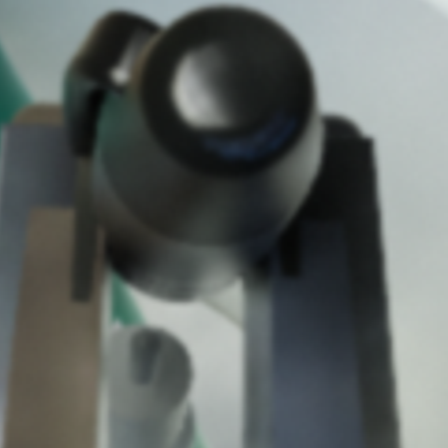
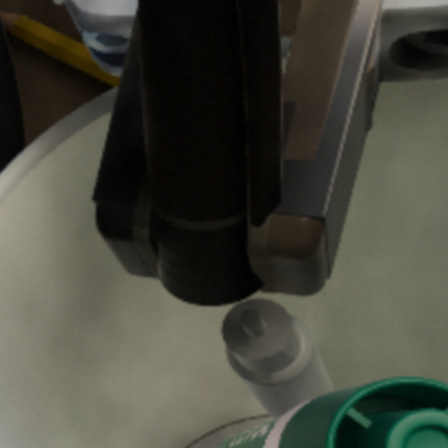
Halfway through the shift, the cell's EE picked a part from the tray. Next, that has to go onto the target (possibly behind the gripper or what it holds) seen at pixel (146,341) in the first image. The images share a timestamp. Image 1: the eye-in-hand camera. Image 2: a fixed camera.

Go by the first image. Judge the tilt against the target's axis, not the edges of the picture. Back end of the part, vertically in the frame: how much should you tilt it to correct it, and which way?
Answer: 7°, up

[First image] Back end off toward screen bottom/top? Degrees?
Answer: Toward screen bottom, 7°

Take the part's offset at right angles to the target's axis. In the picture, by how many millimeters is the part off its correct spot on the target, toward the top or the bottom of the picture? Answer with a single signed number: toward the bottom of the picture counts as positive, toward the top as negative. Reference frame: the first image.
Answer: -5.8 mm

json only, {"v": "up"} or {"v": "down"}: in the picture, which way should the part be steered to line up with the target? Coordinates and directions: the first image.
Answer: {"v": "down"}

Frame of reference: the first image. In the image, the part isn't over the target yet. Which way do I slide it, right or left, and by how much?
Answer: Left, 1.4 mm

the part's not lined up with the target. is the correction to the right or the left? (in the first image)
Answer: to the left

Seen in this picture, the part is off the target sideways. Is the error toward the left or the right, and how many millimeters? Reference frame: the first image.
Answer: Toward the right, 1.4 mm

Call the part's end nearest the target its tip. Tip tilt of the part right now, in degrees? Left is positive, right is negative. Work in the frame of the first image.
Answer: -2°

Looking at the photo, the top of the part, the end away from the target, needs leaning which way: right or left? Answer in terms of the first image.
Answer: right
